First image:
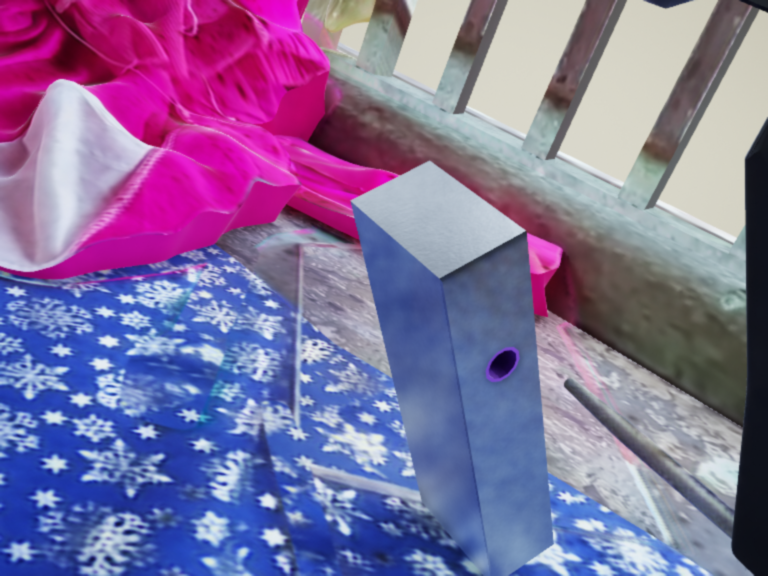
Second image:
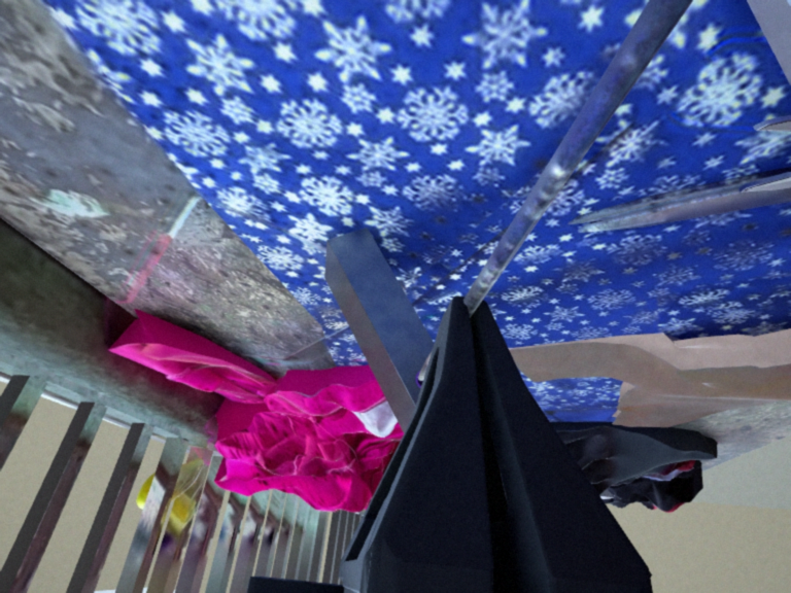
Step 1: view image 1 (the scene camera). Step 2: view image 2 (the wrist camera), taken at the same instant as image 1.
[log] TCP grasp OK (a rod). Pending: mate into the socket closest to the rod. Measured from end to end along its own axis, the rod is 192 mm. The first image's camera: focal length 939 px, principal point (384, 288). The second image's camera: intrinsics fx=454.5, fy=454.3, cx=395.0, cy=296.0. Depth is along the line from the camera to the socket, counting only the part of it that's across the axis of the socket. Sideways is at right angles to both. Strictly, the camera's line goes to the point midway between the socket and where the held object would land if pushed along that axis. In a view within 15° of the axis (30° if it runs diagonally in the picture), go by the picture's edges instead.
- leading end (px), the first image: (566, 380)
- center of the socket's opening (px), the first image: (502, 364)
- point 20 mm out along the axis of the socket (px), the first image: (557, 414)
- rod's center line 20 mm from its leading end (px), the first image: (628, 434)
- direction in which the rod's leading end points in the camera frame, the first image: [-0.52, -0.50, 0.69]
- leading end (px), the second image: (420, 378)
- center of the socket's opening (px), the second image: (426, 379)
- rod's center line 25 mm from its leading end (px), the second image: (435, 356)
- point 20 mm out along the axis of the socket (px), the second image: (437, 364)
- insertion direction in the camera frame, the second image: [-0.16, 0.48, 0.86]
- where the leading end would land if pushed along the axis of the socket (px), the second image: (413, 388)
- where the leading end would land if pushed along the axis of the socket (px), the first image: (526, 346)
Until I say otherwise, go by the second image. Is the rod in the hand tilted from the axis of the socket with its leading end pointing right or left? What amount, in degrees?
0°
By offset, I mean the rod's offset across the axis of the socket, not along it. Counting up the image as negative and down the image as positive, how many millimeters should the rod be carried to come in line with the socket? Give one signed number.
-4.5 mm
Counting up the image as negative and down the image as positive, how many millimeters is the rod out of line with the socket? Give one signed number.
+4.5 mm
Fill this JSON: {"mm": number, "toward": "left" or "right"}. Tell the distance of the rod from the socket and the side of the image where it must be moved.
{"mm": 5.8, "toward": "right"}
